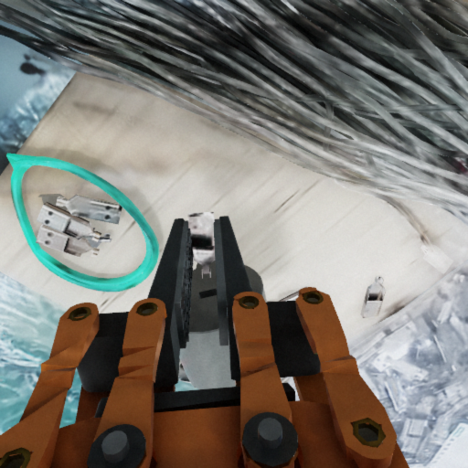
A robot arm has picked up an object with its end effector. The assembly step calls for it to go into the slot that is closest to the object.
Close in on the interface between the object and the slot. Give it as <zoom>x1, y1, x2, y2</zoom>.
<zoom>140, 190, 270, 320</zoom>
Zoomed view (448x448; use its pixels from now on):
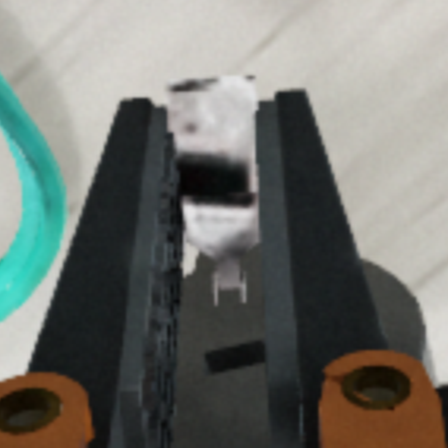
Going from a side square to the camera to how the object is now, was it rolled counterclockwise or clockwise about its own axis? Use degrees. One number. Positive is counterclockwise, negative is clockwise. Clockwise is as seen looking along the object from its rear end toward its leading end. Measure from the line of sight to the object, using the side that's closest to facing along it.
-3
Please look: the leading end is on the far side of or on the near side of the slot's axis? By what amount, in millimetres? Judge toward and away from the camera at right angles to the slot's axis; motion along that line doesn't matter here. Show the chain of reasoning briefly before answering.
Leading end at [230, 295], slot at [245, 355]
Gap along the axis ≈ 9.8 mm
Pushed straight in, it lands at [246, 346]
Its miss has a component of 7.8 px to the far side
Scale that way ≈ 3.99 px/mm
Offset = 7.8 / 3.99 = 2.0 mm
Answer: 2.0 mm to the far side
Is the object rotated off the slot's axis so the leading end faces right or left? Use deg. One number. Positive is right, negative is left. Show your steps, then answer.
Leading end at [230, 295]
30 mm back along its center line: [213, 117]
If it were straight, that would be at [174, 122]
The difference has a component of 39.3 px right
At about 7.33 px/mm, that's 39.3 / 7.33 = 5.4 mm
Its rear end leans asin(5.4 / 30) = 10° that way, so its leading end points left
Answer: -10
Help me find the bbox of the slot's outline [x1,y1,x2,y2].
[202, 333, 288, 376]
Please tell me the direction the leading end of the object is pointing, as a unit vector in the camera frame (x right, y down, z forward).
[0.04, 0.87, 0.49]
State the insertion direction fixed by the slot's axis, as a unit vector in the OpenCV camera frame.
[0.22, 0.85, 0.49]
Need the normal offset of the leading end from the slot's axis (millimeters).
2.1
